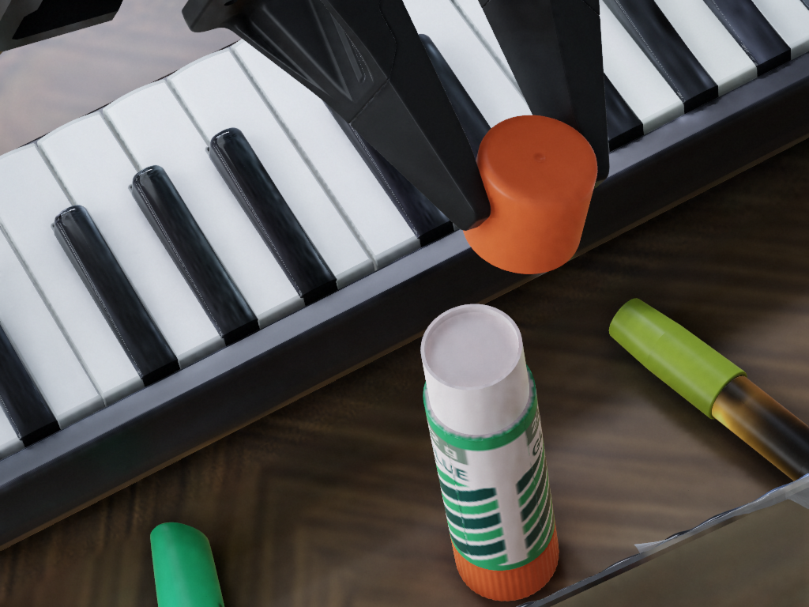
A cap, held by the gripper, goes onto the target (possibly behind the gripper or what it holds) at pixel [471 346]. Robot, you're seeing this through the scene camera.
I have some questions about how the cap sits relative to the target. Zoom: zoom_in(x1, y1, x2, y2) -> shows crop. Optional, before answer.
zoom_in(330, 90, 760, 520)
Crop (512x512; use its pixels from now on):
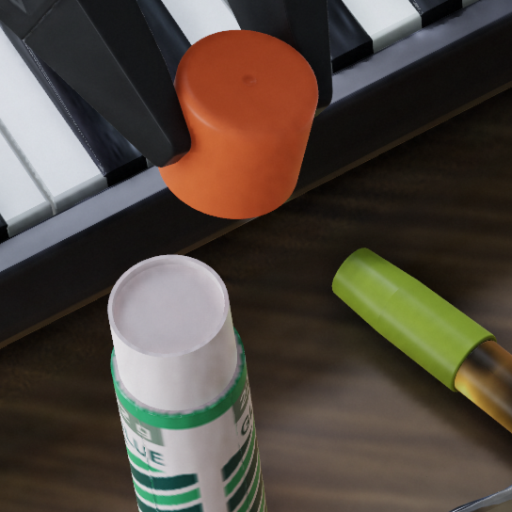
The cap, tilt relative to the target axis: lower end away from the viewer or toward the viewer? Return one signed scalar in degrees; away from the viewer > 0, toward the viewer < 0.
-4
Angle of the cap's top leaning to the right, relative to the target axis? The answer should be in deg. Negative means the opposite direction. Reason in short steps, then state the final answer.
Lower end at (227,164)
20 mm back along its center line: (245,91)
If it were straight, that would be at (218,99)
The difference has a component of 28.7 px to the right
At about 5.68 px/mm, that's 28.7 / 5.68 = 5.1 mm
Its top leans asin(5.1 / 20) = 15° that way, so its lower end points to the left
Answer: 15
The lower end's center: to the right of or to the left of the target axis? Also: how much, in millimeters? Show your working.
Lower end at (227,164), target at (168,305)
Gap along the axis ≈ 37.1 mm
Pushed straight on, it lands at (243,276)
Its miss has a component of 78.5 px to the right
Scale that way ≈ 5.32 px/mm
Offset = 78.5 / 5.32 = 14.8 mm
Answer: 14.8 mm right
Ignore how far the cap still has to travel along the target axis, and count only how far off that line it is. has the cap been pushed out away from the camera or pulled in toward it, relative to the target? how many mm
pushed out away from the camera, 3.8 mm
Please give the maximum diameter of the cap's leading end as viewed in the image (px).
143
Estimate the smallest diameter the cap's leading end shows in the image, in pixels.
107
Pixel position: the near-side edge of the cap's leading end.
(237,220)
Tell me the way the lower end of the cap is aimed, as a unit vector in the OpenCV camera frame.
[-0.14, 0.62, 0.77]
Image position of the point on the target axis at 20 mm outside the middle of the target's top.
(158,246)
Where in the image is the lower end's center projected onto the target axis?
(149,194)
